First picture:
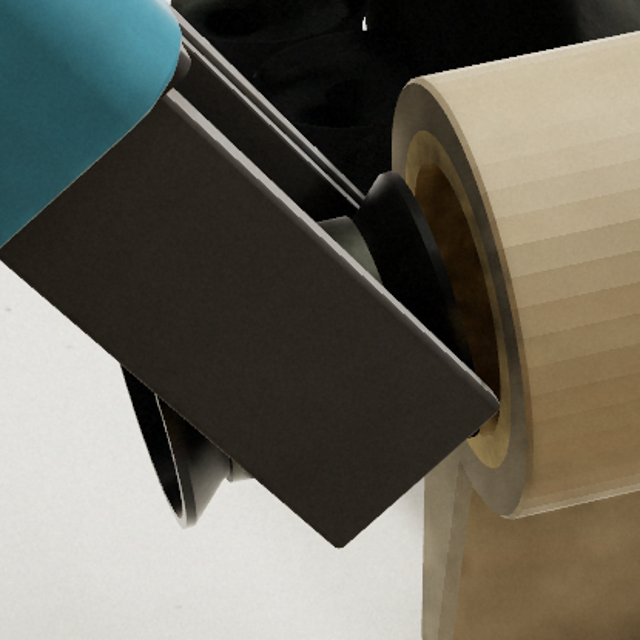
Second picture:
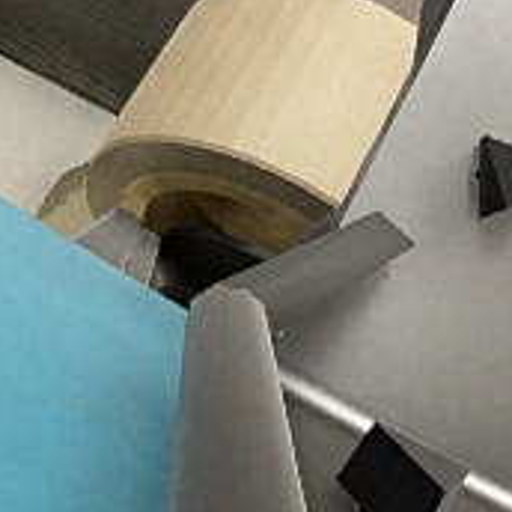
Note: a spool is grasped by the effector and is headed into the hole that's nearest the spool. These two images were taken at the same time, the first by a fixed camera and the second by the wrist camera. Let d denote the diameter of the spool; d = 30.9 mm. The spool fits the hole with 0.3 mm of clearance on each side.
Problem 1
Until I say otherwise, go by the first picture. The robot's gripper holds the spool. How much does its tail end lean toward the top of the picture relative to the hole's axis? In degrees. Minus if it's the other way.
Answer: -5
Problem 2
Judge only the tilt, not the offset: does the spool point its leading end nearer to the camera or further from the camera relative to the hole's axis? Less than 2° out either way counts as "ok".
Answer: Nearer
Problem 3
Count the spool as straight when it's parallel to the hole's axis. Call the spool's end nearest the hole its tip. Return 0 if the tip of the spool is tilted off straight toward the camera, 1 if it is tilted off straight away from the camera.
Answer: 0
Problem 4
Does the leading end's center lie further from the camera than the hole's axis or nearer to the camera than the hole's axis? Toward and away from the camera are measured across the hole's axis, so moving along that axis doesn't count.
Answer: Nearer
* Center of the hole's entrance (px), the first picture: (456, 299)
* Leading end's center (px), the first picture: (432, 303)
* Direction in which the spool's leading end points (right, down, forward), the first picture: [0.95, -0.29, 0.14]
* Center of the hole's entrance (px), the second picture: (248, 266)
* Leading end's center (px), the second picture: (261, 294)
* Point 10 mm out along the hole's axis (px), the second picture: (216, 327)
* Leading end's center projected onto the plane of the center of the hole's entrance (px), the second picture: (272, 272)
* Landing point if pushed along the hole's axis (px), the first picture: (463, 296)
